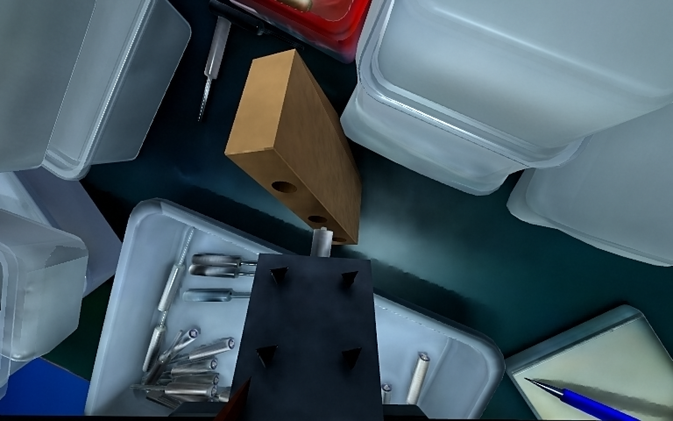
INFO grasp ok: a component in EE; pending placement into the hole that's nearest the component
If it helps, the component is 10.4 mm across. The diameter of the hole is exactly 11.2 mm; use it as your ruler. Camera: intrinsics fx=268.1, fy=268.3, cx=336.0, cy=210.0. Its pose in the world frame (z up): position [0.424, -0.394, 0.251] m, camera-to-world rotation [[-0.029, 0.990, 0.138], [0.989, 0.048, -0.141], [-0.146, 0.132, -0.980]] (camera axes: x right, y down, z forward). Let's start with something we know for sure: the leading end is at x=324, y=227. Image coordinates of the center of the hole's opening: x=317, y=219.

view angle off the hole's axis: 70.2°
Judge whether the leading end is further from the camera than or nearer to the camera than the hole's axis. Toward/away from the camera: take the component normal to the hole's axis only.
nearer
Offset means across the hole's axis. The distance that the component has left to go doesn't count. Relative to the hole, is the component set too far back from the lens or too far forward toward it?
Too far forward toward the lens, 4 mm.
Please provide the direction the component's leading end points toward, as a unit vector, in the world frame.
[-0.96, 0.06, -0.28]
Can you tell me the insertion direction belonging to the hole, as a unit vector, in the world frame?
[-0.86, 0.00, -0.51]
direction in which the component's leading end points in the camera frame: [0.13, -0.98, 0.13]
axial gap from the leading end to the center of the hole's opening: 6 mm
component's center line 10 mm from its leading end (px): x=321, y=245
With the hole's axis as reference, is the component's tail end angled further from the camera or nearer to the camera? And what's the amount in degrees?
14.5° further
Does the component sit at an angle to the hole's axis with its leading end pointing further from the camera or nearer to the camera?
nearer
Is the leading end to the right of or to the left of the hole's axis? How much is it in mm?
4 mm right
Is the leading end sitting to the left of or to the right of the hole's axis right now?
right
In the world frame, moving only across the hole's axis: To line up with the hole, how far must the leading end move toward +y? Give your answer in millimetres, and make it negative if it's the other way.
-5
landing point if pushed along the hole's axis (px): x=325, y=217
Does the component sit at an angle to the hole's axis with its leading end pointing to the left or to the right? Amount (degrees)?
0.6° right
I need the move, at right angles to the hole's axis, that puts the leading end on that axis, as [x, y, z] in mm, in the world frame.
[1.7, -5.0, -3.0]
